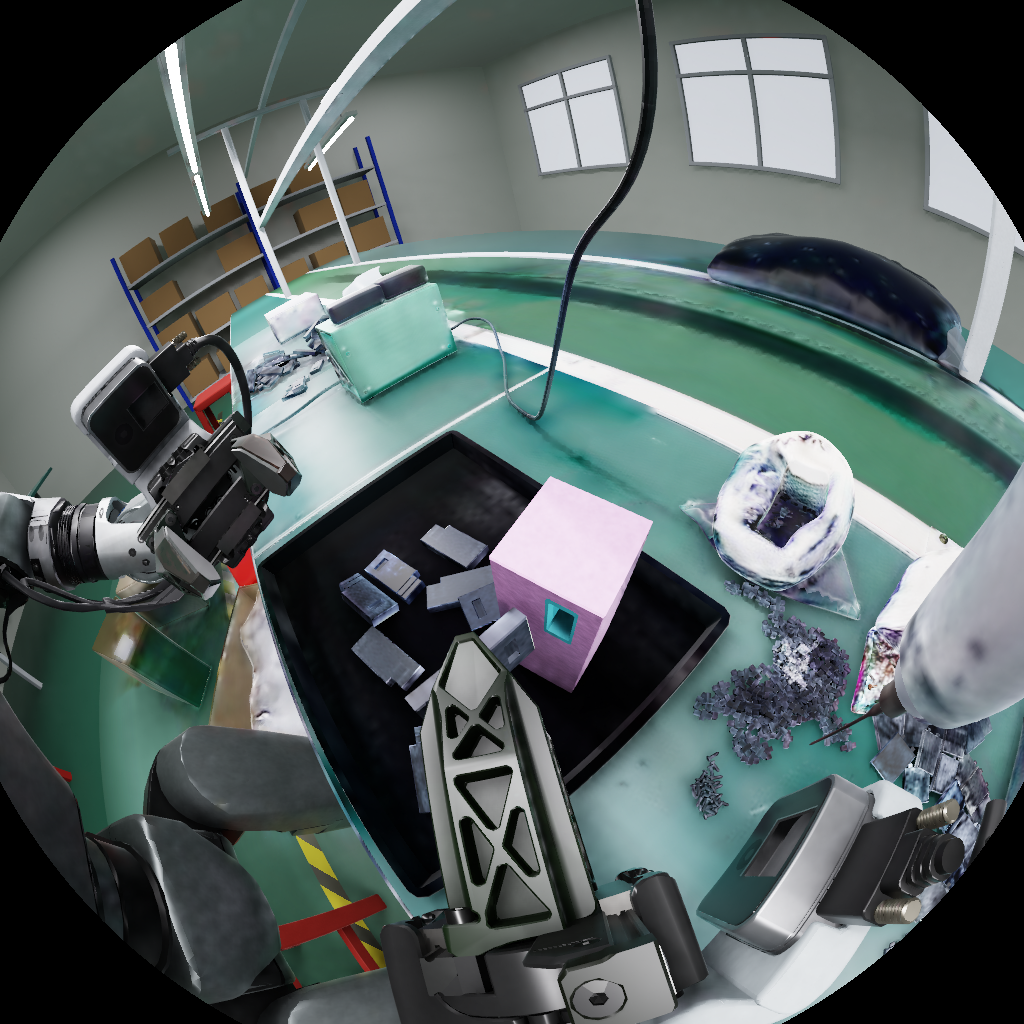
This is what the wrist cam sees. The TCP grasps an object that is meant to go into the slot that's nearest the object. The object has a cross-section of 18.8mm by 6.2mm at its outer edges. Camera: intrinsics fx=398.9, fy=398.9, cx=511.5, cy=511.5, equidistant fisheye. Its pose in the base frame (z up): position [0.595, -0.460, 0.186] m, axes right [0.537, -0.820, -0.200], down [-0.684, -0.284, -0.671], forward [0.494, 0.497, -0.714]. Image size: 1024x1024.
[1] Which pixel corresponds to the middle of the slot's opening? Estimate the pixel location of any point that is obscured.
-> (559, 623)
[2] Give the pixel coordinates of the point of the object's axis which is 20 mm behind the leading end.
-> (477, 670)
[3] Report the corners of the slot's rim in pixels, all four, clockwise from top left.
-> (548, 602), (574, 616), (568, 641), (546, 629)
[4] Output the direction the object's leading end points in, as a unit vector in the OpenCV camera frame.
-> [0.72, -0.54, 0.45]
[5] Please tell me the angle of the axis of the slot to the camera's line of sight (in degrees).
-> 70
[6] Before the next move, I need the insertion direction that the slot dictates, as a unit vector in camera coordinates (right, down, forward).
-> [0.54, -0.68, 0.49]
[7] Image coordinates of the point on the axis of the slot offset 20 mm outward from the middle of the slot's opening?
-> (523, 680)
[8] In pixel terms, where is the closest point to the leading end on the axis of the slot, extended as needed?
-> (552, 634)
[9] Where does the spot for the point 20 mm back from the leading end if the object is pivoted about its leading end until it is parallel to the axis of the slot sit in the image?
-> (489, 681)
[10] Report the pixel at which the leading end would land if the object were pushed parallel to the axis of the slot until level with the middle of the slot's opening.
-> (531, 618)
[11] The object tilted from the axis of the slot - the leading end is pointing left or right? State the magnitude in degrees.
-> 14 degrees right
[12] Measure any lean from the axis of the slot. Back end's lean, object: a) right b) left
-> b
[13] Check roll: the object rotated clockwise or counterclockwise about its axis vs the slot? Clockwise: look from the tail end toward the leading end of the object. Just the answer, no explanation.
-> counterclockwise
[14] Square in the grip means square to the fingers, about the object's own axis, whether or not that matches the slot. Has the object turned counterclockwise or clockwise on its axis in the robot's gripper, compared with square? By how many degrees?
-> 3 degrees counterclockwise
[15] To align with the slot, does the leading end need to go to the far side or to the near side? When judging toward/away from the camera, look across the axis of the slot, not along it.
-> near side
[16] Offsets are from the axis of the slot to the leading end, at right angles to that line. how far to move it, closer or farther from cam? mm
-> closer, 9 mm
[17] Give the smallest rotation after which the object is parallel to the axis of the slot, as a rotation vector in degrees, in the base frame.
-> [0, -6, 12]
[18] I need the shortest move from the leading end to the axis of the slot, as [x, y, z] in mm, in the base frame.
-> [0.0, -10.7, 5.8]
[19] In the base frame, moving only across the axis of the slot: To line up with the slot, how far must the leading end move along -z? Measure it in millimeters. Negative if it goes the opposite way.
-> -6
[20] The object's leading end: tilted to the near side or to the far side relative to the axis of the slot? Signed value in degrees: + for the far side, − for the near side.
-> 1
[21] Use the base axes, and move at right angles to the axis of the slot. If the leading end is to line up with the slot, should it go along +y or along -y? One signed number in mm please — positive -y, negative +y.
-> 11
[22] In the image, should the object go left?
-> No
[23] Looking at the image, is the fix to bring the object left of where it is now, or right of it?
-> The fix is to bring it right.
